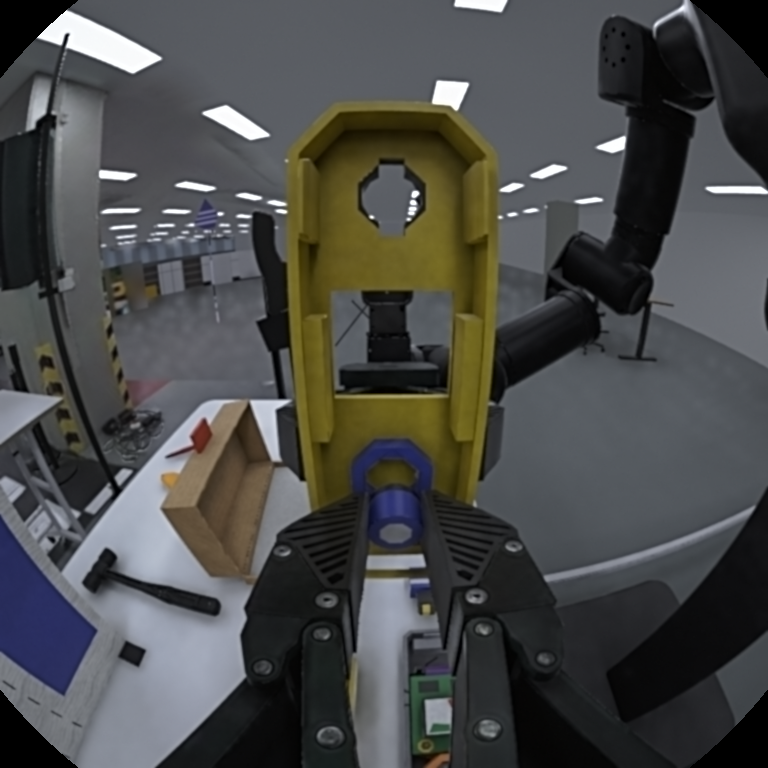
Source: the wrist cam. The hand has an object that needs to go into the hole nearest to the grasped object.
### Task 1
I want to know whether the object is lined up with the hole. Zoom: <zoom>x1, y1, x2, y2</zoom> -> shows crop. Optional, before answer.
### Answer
<zoom>330, 410, 470, 550</zoom>
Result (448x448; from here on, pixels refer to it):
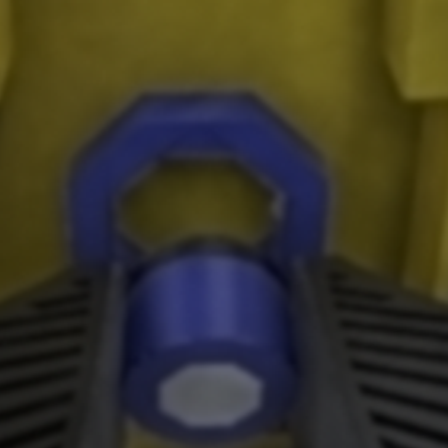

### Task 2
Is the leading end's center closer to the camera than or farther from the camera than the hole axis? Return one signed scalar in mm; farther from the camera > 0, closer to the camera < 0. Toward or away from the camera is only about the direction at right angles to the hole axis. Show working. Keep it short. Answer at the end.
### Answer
Leading end at x=205, y=284, hole at x=197, y=231
Gap along the axis ≈ 7.3 mm
Pushed straight in, it lands at x=203, y=252
Its miss has a component of 21.3 px farther from the camera
Scale that way ≈ 5.73 px/mm
Offset = 21.3 / 5.73 = 3.7 mm
Answer: 3.7

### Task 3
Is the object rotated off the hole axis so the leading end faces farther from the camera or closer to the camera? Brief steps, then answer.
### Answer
If it were straight, the object would be seen about 38° from end-on
It's seen about 46° from end-on
Its rear end leans 46 - 38 = 8° farther from the camera, so its leading end points closer to the camera
Answer: Closer
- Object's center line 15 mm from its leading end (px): x=209, y=368
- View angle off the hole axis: 36°
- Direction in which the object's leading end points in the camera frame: [-0.01, -0.44, 0.90]
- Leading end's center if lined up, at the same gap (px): x=199, y=263
